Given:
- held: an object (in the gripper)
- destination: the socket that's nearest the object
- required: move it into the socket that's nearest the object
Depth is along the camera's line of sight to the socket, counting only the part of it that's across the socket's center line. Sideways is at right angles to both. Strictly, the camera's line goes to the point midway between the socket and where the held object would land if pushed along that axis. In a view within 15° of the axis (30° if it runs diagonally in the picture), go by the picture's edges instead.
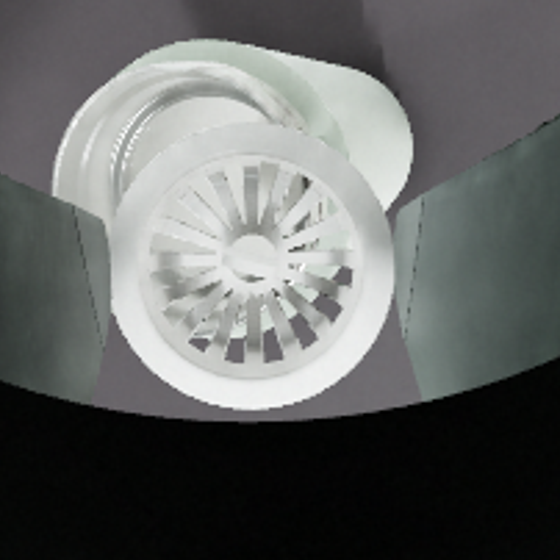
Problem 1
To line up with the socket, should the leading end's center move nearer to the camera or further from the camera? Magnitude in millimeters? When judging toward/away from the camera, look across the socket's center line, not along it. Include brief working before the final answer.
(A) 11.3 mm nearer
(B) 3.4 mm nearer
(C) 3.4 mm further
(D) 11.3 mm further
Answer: Leading end at (252, 258), socket at (172, 203)
Gap along the axis ≈ 6.6 mm
Pushed straight in, it lands at (262, 250)
Its miss has a component of 59.9 px nearer to the camera
Scale that way ≈ 5.31 px/mm
Offset = 59.9 / 5.31 = 11.3 mm
=> D

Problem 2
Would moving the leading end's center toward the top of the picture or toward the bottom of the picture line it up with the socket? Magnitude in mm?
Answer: Up, 14.6 mm

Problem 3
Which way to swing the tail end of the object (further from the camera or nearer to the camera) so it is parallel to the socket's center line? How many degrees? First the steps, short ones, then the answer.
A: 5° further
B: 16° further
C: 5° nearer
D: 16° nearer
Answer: Leading end at (252, 258)
10 mm back along its center line: (251, 263)
If it were straight, that would be at (234, 270)
The difference has a component of 16.8 px nearer to the camera
At about 6.1 px/mm, that's 16.8 / 6.1 = 2.8 mm
Its tail end leans asin(2.8 / 10) = 16° that way, so its leading end points further from the camera
=> B
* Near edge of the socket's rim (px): (288, 143)
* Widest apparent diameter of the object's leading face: 185 px
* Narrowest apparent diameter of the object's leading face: 181 px
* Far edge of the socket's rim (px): (70, 256)
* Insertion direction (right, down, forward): [0.24, -0.04, 0.97]
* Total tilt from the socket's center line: 16°
